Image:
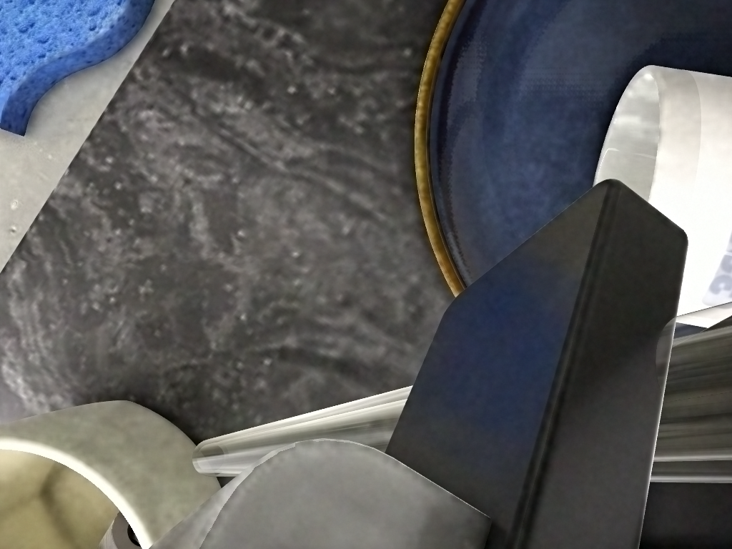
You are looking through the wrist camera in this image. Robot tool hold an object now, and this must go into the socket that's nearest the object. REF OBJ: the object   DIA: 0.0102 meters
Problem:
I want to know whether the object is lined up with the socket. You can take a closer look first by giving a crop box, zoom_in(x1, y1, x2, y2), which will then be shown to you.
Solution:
zoom_in(80, 309, 320, 549)
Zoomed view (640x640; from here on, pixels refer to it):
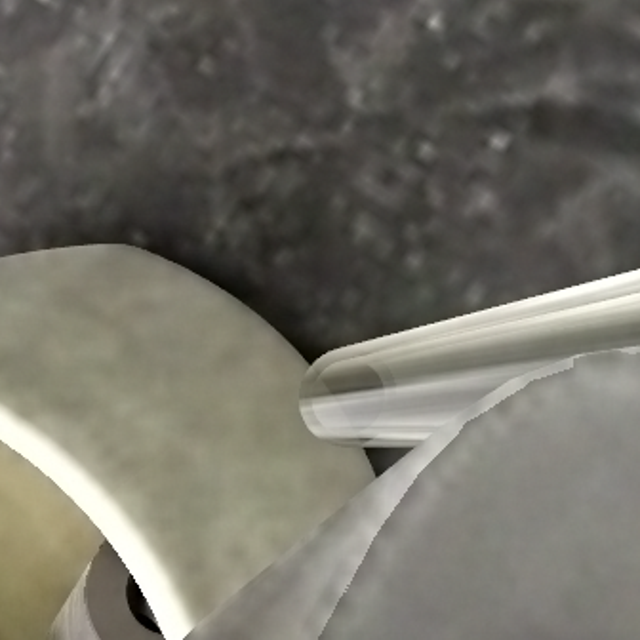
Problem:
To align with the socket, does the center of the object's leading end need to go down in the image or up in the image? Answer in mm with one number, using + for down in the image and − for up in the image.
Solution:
2
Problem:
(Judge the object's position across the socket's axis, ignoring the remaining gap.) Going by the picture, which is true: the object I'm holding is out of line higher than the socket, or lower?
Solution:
higher
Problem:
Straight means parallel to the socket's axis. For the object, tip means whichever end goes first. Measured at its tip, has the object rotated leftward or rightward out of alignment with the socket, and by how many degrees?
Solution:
Rightward, 3°
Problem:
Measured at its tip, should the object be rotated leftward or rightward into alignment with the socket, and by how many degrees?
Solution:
Leftward, 3°
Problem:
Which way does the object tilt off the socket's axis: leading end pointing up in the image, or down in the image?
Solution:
up
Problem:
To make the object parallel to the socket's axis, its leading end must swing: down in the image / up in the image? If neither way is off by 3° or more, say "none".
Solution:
down
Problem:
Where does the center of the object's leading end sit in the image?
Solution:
(347, 396)
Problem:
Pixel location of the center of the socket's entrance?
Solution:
(171, 589)
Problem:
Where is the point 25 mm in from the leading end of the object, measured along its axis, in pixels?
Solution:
(389, 391)
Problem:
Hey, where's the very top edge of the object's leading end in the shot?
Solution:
(355, 347)
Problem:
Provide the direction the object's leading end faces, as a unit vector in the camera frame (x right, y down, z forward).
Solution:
[-0.33, 0.23, 0.92]
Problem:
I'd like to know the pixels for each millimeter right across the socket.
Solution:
7.9
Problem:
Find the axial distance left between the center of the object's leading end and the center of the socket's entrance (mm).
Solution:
70
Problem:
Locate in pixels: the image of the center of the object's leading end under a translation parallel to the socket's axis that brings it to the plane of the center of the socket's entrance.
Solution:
(208, 574)
